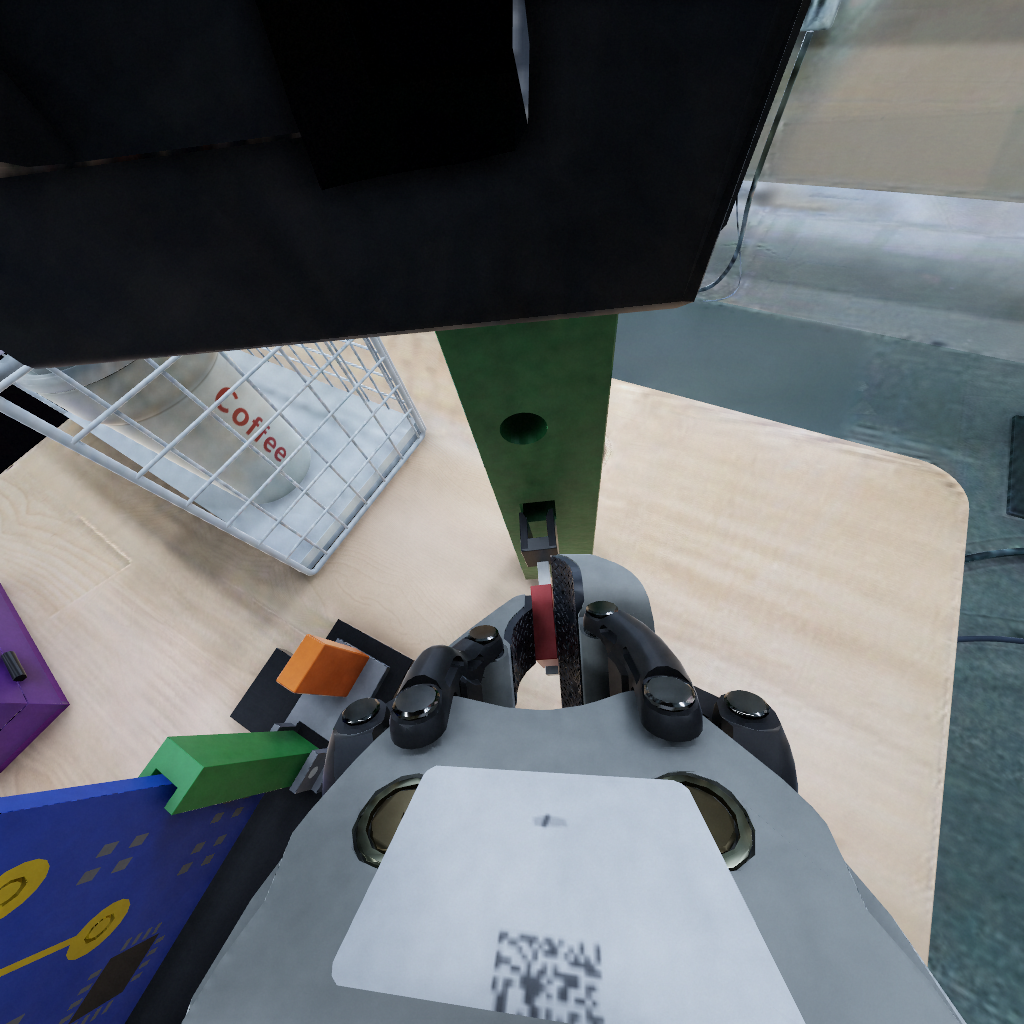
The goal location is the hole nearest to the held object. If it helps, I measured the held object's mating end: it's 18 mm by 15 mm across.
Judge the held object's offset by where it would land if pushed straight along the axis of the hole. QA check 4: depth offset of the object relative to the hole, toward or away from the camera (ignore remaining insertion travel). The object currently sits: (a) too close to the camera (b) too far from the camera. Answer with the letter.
a
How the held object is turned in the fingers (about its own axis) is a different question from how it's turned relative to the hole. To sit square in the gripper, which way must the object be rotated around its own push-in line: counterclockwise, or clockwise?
It must be rotated clockwise, by 5 degrees.
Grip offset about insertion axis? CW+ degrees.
-5°
